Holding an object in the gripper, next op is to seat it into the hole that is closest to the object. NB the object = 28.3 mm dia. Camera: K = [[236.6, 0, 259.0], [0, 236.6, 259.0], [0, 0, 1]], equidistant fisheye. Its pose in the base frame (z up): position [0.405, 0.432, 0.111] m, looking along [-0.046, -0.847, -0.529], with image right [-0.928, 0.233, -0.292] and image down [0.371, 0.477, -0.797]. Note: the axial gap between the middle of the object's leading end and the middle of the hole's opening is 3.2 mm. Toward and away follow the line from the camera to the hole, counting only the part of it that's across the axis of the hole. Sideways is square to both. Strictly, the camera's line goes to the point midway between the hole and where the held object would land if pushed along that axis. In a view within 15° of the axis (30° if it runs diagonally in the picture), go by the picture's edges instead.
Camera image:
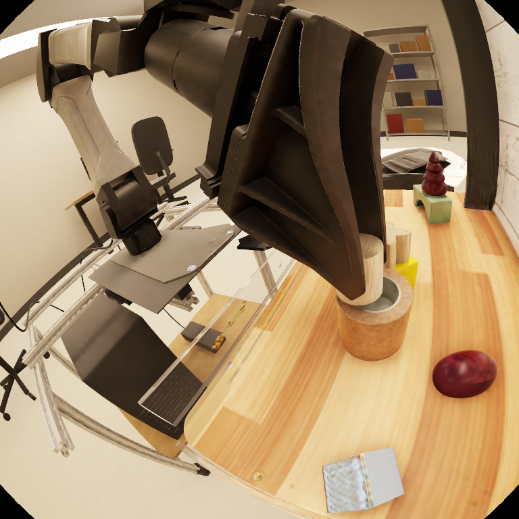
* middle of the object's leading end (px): (359, 289)
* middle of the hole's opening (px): (375, 292)
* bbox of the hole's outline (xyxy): [351, 275, 398, 310]
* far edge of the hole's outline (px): (374, 275)
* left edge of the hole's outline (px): (351, 292)
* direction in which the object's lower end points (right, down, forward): [0.27, 0.83, 0.48]
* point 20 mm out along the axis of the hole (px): (375, 266)
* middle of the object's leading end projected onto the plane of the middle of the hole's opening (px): (359, 293)

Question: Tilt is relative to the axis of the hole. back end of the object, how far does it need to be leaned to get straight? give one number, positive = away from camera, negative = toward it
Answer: -4°

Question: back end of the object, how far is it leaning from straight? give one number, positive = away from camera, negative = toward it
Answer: +4°

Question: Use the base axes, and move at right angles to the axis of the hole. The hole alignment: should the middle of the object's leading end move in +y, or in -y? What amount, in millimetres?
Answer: +y, 5 mm

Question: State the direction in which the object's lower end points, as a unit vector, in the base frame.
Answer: [0.03, 0.05, -1.00]

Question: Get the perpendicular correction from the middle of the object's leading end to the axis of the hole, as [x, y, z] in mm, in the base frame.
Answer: [-8.2, 4.9, 0.0]

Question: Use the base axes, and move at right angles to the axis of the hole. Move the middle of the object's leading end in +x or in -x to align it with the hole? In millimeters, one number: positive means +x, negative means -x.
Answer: -8

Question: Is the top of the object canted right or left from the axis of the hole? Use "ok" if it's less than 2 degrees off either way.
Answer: ok
